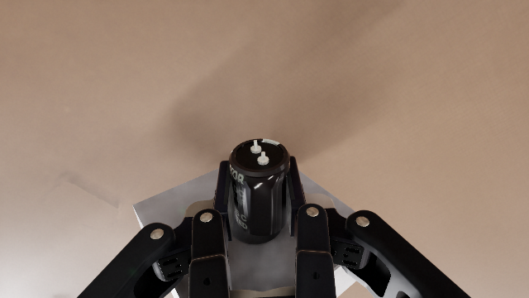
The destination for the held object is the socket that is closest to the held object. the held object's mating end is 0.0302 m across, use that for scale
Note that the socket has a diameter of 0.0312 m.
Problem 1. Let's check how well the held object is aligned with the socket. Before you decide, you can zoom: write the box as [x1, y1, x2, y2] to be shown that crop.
[190, 120, 340, 270]
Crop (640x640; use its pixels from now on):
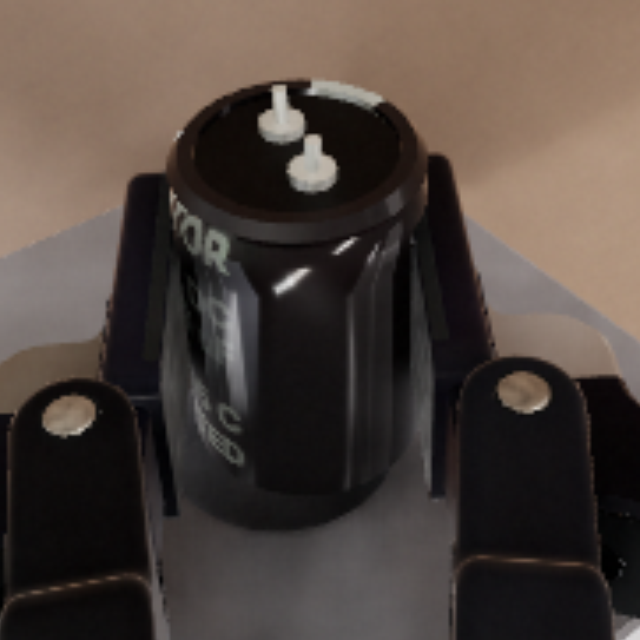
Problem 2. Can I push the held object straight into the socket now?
Not yet. Shift the held object 3.9 mm left and 2.2 mm closer to the camera. Then guide it straight in.
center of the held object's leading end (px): (308, 408)
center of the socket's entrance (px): (280, 435)
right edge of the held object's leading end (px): (420, 402)
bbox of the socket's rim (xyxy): [164, 353, 395, 531]
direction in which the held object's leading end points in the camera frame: [0.02, 0.82, 0.58]
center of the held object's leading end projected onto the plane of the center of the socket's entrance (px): (309, 421)
